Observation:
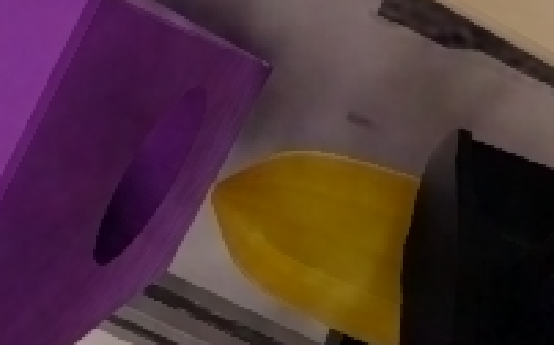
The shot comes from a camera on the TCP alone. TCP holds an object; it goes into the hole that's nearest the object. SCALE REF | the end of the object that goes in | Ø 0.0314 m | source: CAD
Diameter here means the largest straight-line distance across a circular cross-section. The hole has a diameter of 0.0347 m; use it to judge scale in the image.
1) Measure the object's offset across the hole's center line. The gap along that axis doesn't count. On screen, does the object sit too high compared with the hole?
Yes

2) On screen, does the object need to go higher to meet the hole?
No

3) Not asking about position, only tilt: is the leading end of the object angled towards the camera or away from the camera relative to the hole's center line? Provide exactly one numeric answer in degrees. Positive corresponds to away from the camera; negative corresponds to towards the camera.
-10.3

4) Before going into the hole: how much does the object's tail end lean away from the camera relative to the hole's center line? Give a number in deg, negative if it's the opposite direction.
10.3

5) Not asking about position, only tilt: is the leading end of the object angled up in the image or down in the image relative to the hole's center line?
down

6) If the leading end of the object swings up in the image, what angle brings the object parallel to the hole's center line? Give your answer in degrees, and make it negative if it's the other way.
7.4

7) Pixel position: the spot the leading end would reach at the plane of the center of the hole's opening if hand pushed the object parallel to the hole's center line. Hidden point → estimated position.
[156, 162]

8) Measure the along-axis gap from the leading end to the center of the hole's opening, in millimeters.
10.2 mm

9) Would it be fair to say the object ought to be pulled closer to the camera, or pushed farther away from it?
pushed

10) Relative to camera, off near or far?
Near

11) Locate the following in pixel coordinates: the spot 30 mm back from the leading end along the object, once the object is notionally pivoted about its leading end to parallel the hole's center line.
[369, 272]

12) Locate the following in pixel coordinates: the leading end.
[212, 191]

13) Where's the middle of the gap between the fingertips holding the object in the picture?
[449, 231]

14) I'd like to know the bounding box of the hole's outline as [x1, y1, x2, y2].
[94, 86, 206, 265]

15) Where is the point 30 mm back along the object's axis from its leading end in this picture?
[372, 250]

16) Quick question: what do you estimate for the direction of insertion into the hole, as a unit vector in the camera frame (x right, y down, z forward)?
[-0.87, -0.47, -0.13]
